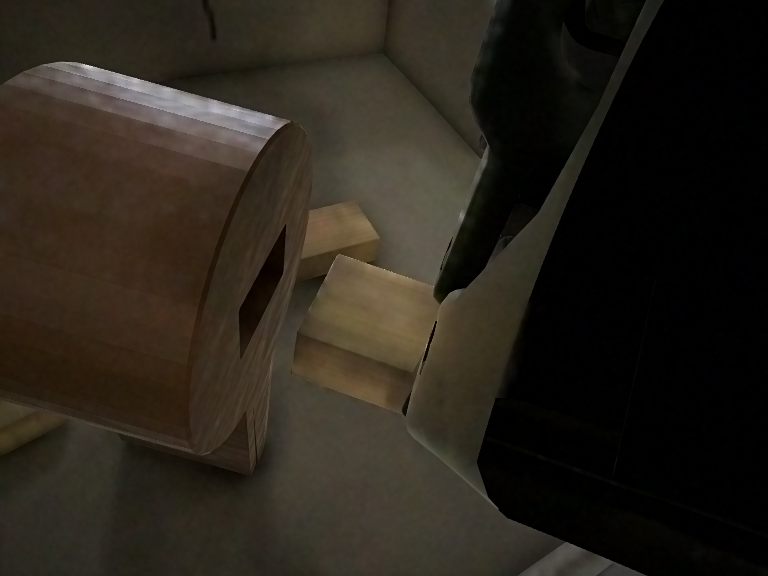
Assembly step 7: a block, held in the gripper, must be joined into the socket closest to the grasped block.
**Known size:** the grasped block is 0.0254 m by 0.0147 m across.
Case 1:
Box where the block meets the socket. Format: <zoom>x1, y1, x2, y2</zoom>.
<zoom>170, 190, 460, 480</zoom>
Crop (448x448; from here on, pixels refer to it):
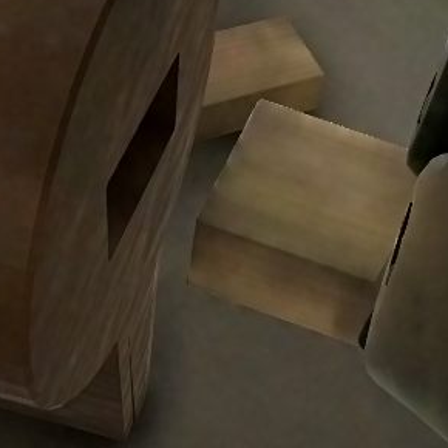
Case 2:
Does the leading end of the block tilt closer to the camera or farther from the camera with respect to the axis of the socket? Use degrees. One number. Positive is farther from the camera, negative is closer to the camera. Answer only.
+1
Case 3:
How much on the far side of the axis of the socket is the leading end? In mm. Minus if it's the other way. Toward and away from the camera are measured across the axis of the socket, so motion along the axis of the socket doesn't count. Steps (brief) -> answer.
Leading end at (223, 187), socket at (145, 153)
Gap along the axis ≈ 11.4 mm
Pushed straight in, it lands at (146, 166)
Its miss has a component of 4.4 px farther from the camera
Scale that way ≈ 1.61 px/mm
Offset = 4.4 / 1.61 = 2.7 mm
So: +2.7
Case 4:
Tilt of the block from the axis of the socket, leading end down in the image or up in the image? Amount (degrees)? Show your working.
Leading end at (223, 187)
20 mm back along its center line: (357, 234)
If it were straight, that would be at (360, 225)
The difference has a component of 9.6 px down in the image
At about 7.12 px/mm, that's 9.6 / 7.12 = 1.3 mm
Its tail end leans asin(1.3 / 20) = 4° that way, so its leading end points up in the image
So: Up, 4°
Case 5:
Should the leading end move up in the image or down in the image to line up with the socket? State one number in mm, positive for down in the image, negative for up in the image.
-1.7
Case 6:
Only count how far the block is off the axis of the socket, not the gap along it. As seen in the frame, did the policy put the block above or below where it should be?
Below
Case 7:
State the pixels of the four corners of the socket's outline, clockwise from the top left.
(179, 49), (175, 128), (108, 264), (106, 186)
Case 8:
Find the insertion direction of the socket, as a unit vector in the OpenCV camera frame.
[-0.96, -0.27, 0.00]
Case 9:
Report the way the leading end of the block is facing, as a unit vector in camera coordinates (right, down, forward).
[-0.94, -0.33, 0.03]
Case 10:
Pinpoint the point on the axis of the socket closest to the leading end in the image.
(224, 175)
